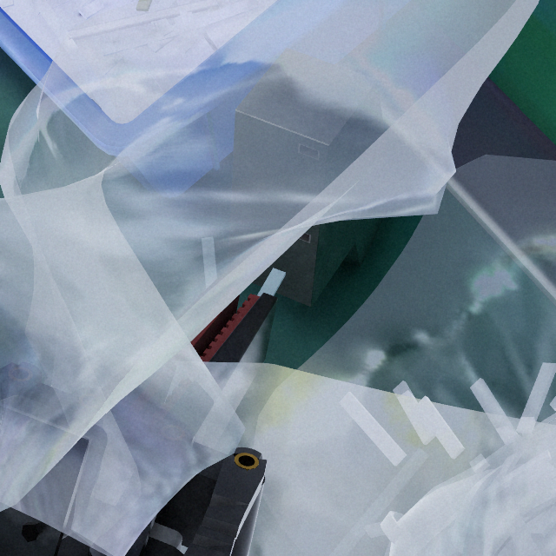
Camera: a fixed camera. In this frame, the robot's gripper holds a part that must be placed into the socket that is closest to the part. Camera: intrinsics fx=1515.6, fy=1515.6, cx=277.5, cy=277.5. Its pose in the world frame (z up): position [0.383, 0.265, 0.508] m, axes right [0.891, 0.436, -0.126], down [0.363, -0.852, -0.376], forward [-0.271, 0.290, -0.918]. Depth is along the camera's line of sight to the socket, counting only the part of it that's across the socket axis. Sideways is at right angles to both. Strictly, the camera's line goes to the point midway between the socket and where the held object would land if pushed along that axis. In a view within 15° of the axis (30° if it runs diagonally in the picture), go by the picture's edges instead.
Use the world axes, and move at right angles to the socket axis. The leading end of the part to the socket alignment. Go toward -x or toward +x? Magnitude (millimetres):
-x, 1.5 mm
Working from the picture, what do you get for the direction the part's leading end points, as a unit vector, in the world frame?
[-0.09, 0.90, -0.42]
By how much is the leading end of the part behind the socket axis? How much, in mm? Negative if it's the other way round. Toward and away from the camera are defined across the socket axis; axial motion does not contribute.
-1.1
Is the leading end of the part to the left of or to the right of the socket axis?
Right
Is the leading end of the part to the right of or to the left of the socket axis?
Right
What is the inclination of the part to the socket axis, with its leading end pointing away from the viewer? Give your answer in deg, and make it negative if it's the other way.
3
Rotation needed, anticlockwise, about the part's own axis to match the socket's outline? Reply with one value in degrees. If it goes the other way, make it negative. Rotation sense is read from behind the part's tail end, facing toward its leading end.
2
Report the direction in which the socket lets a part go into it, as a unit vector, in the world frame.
[0.00, 0.92, -0.40]
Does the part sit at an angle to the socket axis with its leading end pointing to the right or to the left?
Left
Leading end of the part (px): (279, 271)
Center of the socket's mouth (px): (300, 235)
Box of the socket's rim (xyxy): [291, 228, 309, 242]
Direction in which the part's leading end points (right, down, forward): [0.37, -0.64, 0.67]
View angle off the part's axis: 47°
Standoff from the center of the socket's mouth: 18.4 mm
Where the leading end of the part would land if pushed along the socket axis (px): (305, 235)
